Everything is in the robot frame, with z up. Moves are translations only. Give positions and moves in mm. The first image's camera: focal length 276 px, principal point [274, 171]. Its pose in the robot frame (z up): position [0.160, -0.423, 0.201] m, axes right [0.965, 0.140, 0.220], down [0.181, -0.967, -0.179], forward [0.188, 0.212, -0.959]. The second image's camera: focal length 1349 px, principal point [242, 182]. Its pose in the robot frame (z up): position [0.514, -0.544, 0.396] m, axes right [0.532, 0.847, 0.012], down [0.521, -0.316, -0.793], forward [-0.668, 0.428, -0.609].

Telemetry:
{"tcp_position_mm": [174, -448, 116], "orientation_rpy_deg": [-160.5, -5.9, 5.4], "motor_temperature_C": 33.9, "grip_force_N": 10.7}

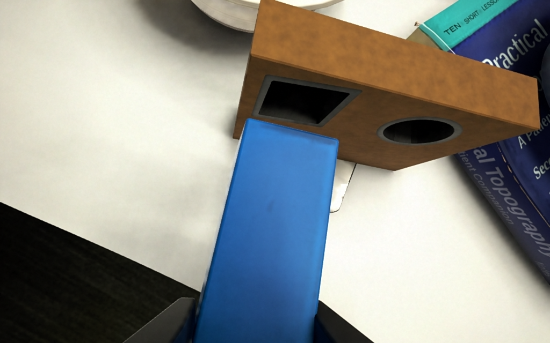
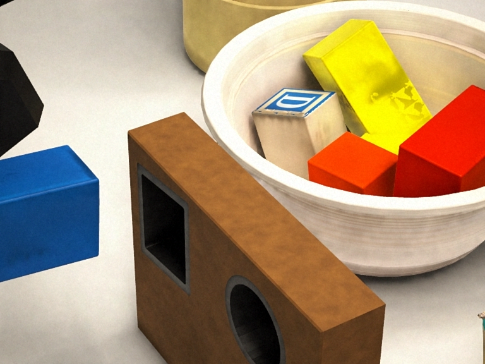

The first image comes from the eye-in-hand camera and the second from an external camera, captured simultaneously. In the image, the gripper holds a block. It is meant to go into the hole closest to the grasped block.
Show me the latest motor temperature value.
33.9 C
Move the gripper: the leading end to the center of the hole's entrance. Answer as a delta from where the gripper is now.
[9, 25, -17]
